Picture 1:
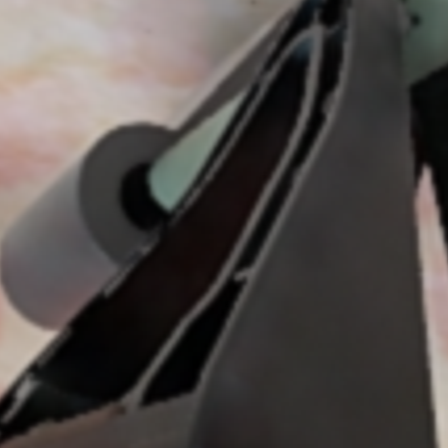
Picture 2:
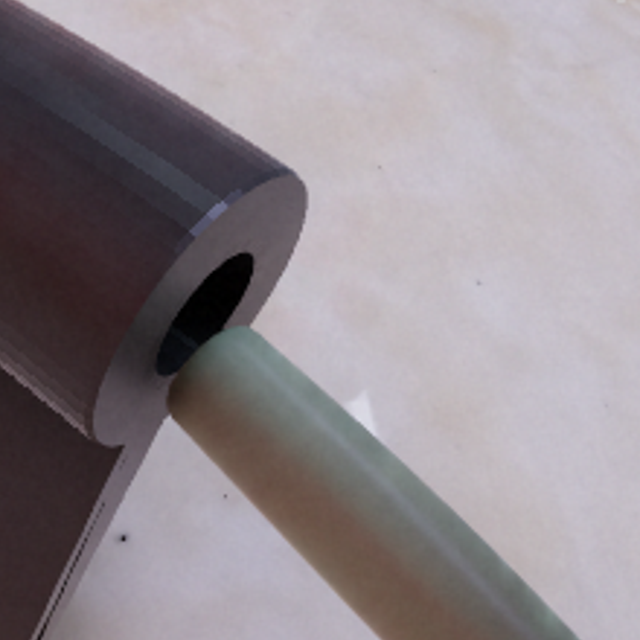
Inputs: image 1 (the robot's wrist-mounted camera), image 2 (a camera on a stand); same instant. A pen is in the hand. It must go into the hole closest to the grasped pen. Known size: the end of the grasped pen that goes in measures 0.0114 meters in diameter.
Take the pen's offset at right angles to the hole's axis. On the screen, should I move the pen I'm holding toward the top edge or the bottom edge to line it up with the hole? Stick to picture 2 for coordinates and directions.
top
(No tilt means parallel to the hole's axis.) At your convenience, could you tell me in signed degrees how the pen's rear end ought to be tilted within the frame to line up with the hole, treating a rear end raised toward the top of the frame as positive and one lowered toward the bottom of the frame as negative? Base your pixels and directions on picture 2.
+6°
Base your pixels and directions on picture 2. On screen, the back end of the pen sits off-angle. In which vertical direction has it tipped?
Down
